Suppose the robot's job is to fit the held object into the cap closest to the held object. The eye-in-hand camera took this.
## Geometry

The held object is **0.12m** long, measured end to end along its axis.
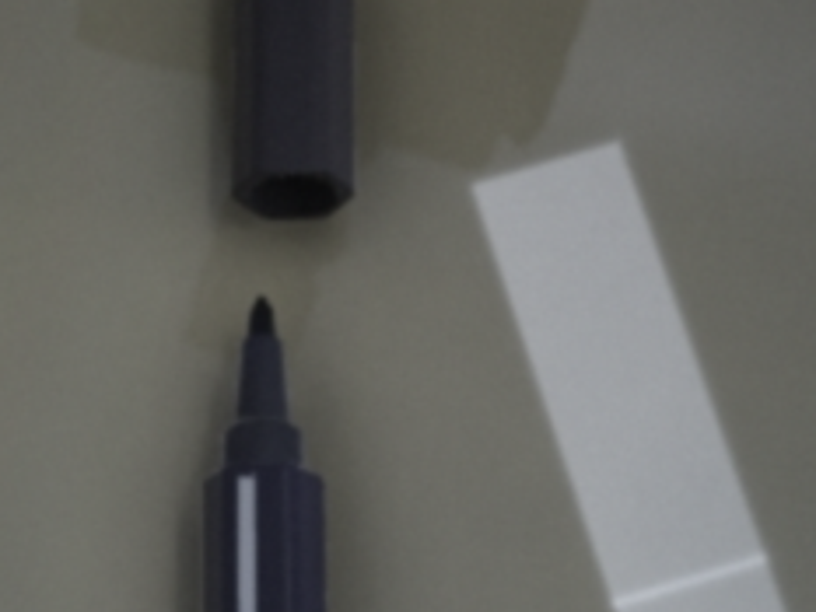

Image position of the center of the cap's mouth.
(293, 196)
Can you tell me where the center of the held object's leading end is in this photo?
(261, 294)
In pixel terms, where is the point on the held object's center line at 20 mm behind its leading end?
(263, 504)
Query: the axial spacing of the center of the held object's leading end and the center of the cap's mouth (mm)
9.6 mm
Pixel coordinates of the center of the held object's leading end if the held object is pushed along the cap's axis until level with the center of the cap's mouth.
(261, 195)
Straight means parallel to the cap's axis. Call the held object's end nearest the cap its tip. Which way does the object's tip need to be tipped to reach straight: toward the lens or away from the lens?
Toward the lens, by 3°.
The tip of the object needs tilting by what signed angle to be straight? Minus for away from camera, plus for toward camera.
+3°
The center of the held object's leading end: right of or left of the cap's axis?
left
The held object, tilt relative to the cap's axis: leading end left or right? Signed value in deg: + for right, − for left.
-1
